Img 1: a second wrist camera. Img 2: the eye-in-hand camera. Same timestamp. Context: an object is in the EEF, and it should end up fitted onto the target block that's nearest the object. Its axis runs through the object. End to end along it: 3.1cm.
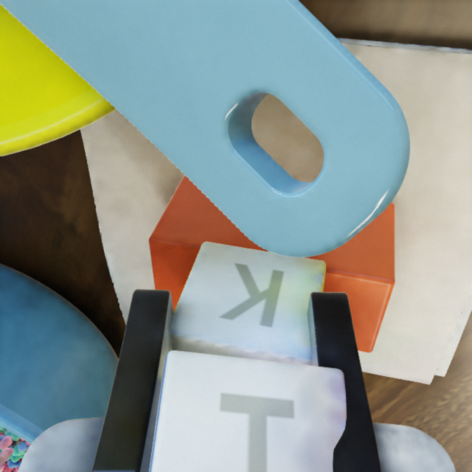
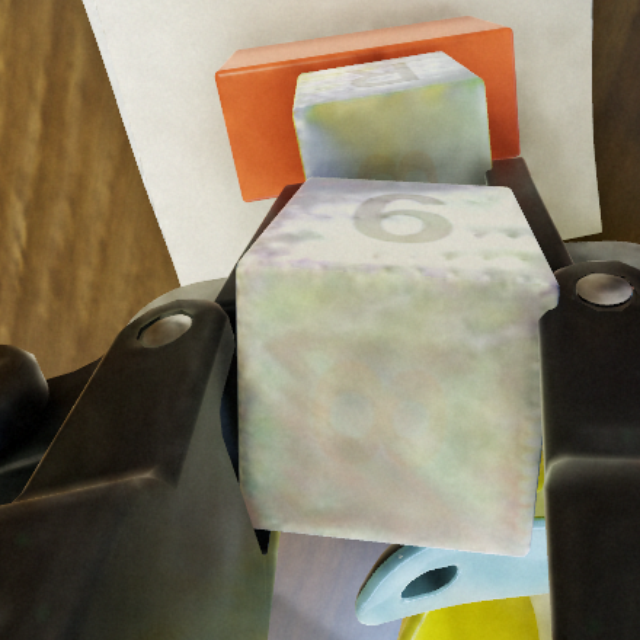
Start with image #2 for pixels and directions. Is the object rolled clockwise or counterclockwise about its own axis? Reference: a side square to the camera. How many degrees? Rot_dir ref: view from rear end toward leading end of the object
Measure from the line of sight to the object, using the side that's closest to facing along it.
3° counterclockwise

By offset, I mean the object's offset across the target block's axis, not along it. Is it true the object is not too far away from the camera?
No

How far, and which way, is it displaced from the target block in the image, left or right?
4.5 mm left

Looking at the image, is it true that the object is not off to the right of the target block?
Yes

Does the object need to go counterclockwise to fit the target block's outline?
Yes

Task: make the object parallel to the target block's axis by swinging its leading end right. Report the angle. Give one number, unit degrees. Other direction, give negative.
-10

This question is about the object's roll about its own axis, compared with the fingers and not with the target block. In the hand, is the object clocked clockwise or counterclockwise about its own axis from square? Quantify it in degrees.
11° clockwise

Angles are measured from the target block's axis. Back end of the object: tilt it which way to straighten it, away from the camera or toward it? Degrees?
Away from the camera, 9°

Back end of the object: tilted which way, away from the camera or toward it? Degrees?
Toward the camera, 9°

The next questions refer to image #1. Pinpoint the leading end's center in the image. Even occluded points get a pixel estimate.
(241,395)

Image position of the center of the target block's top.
(236,389)

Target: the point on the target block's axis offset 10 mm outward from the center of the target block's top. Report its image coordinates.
(224,433)

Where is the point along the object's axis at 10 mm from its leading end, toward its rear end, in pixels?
(239,450)

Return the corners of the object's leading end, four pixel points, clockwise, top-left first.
(167,345), (345,367), (297,432), (156,417)

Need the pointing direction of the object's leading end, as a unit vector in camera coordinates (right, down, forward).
[0.03, -0.75, 0.67]

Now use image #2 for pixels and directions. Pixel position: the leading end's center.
(403,275)

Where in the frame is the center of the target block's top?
(402,184)

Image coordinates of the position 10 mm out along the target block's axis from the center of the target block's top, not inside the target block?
(413,210)

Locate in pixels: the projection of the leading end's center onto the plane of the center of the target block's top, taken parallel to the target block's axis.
(395,250)

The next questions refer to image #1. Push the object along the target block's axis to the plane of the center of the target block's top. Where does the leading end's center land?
(249,360)
